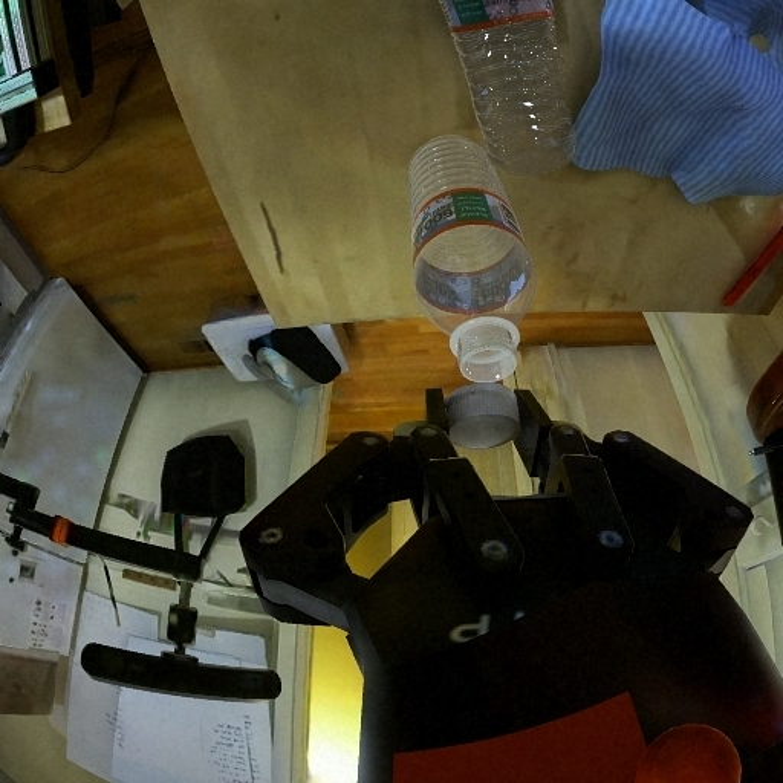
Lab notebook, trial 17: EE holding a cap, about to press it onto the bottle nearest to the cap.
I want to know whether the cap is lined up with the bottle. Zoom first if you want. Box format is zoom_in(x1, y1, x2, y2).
zoom_in(400, 300, 560, 460)
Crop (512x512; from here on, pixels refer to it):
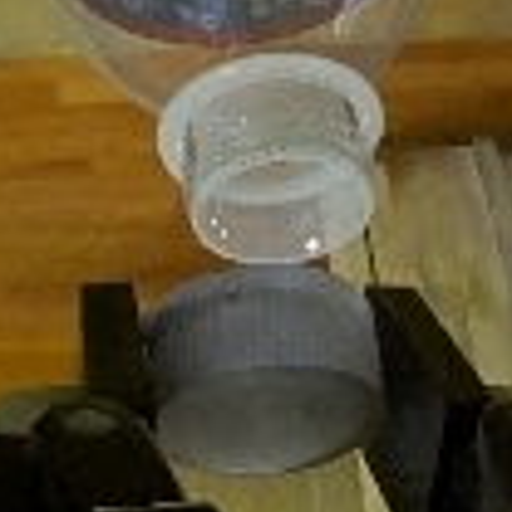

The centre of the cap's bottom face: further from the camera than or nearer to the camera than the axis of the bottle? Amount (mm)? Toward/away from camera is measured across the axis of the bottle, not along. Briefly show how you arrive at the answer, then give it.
Leading end at (255, 328), bottle at (283, 213)
Gap along the axis ≈ 16.1 mm
Pushed straight on, it lands at (243, 227)
Its miss has a component of 9.2 px further from the camera
Scale that way ≈ 4.34 px/mm
Offset = 9.2 / 4.34 = 2.1 mm
So: 2.1 mm further

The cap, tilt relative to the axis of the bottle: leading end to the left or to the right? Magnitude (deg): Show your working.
Leading end at (255, 328)
10 mm back along its center line: (263, 395)
If it were straight, that would be at (262, 396)
The difference has a component of 0.8 px to the right
At about 7.99 px/mm, that's 0.8 / 7.99 = 0.1 mm
Its tail end leans asin(0.1 / 10) = 1° that way, so its leading end points to the left
So: 1° left

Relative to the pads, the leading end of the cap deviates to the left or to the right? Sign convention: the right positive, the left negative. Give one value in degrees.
-1

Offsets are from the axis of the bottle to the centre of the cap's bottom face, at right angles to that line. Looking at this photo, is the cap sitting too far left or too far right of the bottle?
It's sitting too far left.

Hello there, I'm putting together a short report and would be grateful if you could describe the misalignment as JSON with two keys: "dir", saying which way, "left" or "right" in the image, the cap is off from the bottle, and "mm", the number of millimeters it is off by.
{"dir": "left", "mm": 5.6}
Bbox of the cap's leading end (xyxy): [137, 260, 371, 386]
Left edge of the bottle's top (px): (191, 225)
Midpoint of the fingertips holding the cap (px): (243, 350)
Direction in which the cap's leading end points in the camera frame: [0.02, -0.82, 0.56]
